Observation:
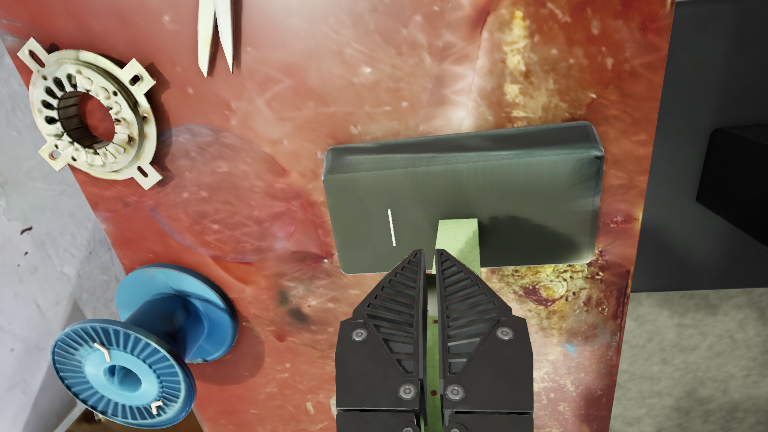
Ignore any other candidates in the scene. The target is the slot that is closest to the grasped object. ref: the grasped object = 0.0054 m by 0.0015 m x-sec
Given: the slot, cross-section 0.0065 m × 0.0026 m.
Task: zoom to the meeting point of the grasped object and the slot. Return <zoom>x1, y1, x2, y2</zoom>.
<zoom>380, 250, 480, 350</zoom>
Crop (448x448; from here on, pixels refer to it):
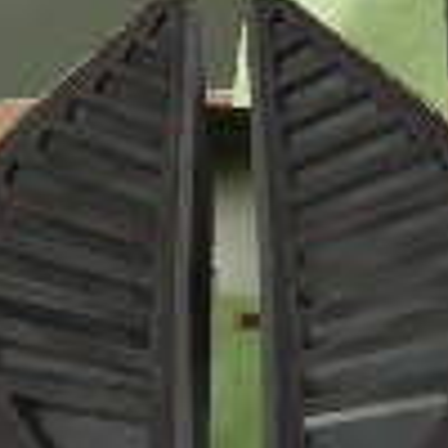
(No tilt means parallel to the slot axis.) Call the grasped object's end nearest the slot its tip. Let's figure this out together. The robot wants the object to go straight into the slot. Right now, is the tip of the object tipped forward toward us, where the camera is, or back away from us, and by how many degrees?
Back away from us, 22.2 degrees.
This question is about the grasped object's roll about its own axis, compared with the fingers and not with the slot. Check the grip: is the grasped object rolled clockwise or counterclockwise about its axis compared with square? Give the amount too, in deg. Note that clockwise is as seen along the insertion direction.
Can't tell exactly from this view: somewhere between 21.0° clockwise and 13.0° counterclockwise. I'd look again from closer, or from another side.
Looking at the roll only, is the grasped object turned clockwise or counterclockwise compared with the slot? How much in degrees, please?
Unclear from this view: probably between 7.0° clockwise and 27.0° counterclockwise. A closer look or another angle would help.
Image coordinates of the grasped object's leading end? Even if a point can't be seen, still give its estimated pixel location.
[243, 289]
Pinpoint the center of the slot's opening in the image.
[269, 321]
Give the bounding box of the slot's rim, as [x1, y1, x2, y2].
[239, 313, 298, 329]
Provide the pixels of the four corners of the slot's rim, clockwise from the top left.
[241, 313], [298, 314], [297, 329], [239, 328]
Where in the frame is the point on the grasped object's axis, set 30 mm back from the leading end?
[230, 141]
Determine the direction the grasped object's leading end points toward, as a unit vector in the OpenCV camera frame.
[0.13, 0.68, 0.73]
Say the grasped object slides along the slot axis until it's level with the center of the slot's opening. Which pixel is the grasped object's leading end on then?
[246, 318]
